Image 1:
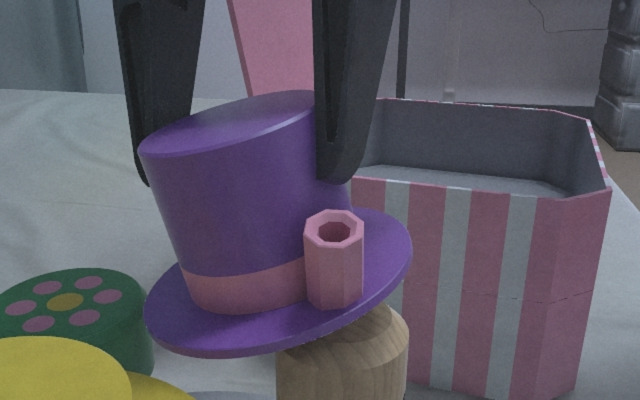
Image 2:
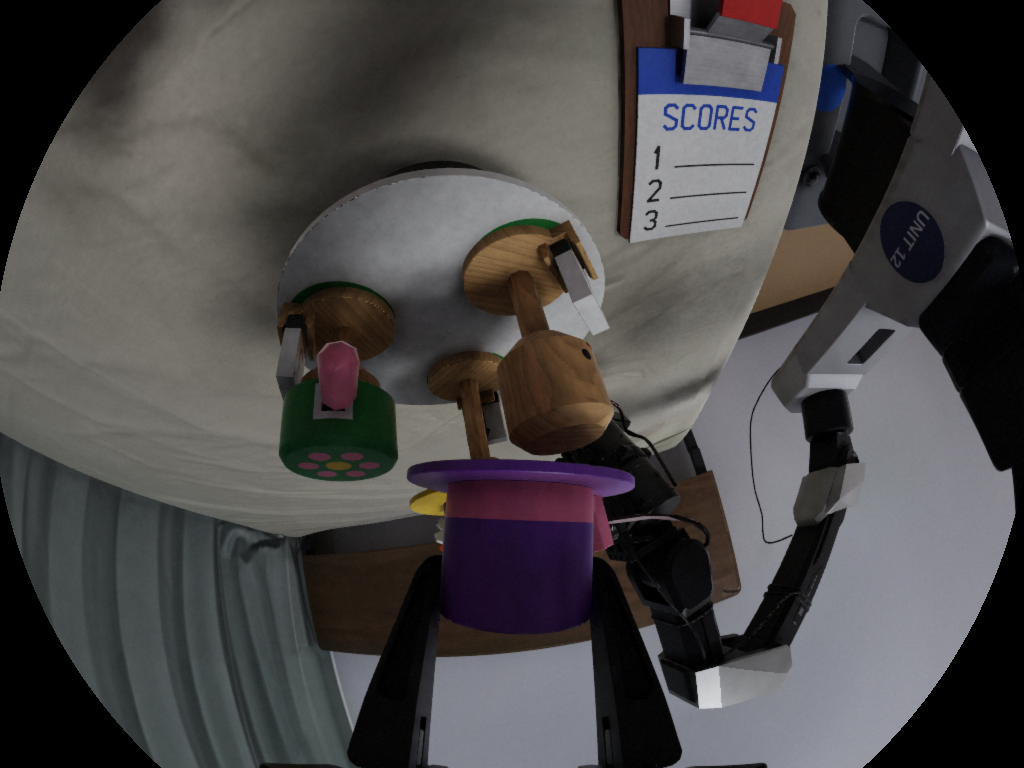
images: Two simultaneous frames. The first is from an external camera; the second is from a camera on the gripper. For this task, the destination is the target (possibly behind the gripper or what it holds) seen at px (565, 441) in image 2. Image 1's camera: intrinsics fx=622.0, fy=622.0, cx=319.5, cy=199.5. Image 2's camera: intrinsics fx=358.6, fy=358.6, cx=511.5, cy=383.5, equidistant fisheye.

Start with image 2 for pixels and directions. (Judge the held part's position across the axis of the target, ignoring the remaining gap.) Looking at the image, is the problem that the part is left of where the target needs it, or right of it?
It's left of it.
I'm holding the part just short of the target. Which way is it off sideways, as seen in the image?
Left.
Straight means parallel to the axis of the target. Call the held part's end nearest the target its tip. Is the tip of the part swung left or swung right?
It's swung right.
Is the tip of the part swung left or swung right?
It's swung right.
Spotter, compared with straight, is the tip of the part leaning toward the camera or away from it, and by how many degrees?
Toward the camera, 3°
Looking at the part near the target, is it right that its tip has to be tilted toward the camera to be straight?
No
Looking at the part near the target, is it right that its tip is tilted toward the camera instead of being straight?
Yes
